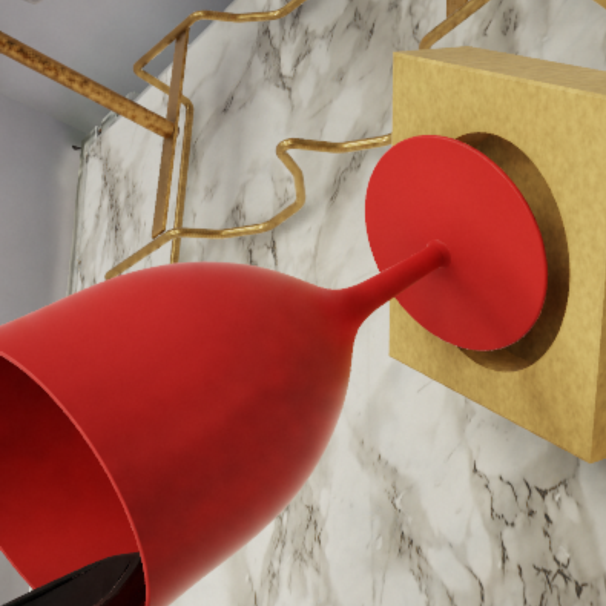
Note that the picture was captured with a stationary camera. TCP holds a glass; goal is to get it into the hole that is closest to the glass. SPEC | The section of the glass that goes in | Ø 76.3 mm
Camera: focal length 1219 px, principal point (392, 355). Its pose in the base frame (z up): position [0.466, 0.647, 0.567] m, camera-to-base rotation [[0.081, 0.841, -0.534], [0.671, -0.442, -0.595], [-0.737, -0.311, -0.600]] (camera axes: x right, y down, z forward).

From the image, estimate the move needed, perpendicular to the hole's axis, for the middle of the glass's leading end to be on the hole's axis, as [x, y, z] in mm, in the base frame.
[5.2, 0.5, -2.2]

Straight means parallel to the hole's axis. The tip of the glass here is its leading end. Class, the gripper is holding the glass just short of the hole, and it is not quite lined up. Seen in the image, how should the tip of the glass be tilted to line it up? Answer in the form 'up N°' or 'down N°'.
down 14°

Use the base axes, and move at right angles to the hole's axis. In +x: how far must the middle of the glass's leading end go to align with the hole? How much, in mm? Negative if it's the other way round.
5.2

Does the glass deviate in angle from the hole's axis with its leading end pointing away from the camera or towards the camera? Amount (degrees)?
9° away

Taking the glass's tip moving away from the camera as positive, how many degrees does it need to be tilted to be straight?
-9°

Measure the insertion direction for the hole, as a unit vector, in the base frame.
[-0.39, 0.32, -0.87]

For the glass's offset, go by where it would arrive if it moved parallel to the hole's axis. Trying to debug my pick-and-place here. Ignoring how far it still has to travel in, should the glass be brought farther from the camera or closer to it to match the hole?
Closer

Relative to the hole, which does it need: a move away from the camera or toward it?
toward

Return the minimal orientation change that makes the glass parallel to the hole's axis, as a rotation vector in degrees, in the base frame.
[1, -16, -6]

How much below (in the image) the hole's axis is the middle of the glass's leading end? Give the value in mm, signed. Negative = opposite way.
-5.1

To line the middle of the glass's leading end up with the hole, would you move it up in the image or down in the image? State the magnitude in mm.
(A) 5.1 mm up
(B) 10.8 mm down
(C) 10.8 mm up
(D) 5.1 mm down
D

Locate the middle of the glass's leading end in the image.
(453, 245)

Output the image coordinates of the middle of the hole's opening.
(486, 254)

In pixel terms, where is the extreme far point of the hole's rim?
(419, 266)

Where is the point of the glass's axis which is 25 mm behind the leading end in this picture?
(405, 274)

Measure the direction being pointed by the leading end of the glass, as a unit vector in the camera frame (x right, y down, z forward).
[0.65, -0.43, 0.63]

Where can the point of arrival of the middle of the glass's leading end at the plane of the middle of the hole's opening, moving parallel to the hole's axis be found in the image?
(479, 240)
